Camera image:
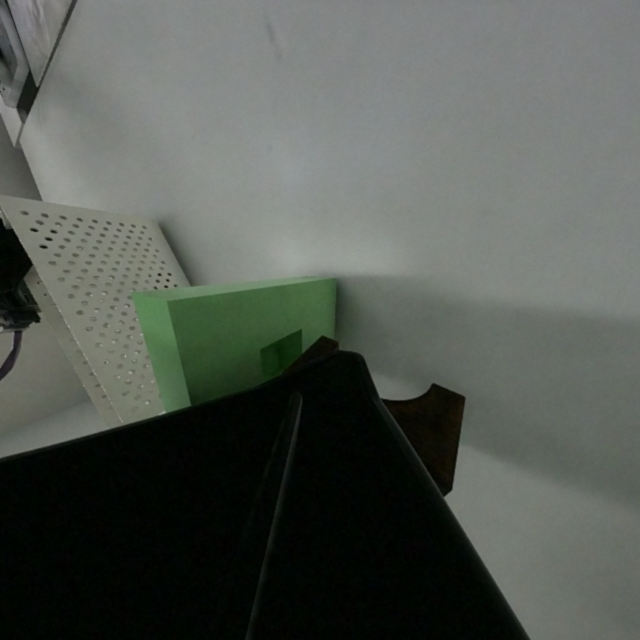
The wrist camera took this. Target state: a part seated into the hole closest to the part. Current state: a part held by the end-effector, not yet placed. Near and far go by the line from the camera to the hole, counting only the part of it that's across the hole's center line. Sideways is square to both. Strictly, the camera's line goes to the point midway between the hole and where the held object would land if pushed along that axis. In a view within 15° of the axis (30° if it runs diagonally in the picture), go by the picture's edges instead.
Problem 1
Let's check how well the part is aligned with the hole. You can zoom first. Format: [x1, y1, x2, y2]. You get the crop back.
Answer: [150, 230, 460, 540]
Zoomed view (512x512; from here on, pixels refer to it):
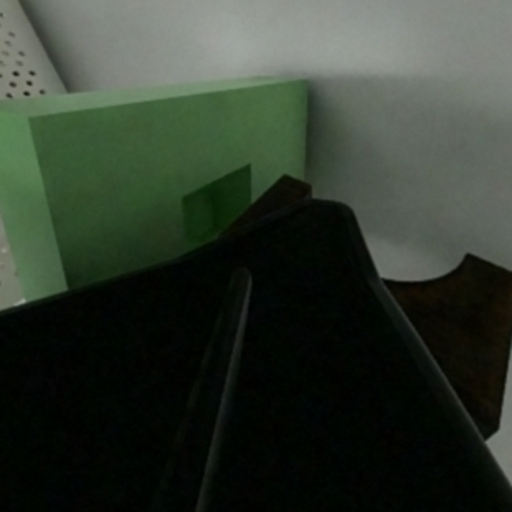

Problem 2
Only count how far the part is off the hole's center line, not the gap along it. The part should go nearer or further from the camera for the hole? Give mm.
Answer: Nearer, 3.7 mm.

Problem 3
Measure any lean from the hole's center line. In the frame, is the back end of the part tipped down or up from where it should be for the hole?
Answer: down

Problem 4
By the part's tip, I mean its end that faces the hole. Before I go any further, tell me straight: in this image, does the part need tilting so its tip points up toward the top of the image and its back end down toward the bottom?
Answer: No

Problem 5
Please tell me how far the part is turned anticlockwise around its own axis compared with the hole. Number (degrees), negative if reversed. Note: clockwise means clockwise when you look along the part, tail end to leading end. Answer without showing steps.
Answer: +18

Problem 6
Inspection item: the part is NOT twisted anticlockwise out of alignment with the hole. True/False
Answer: False
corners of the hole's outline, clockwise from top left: [181, 196], [251, 162], [252, 240], [190, 294]
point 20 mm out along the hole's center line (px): [279, 243]
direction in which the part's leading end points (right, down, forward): [-0.80, -0.30, 0.52]
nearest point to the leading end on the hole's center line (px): [253, 233]
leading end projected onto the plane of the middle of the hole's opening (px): [229, 226]
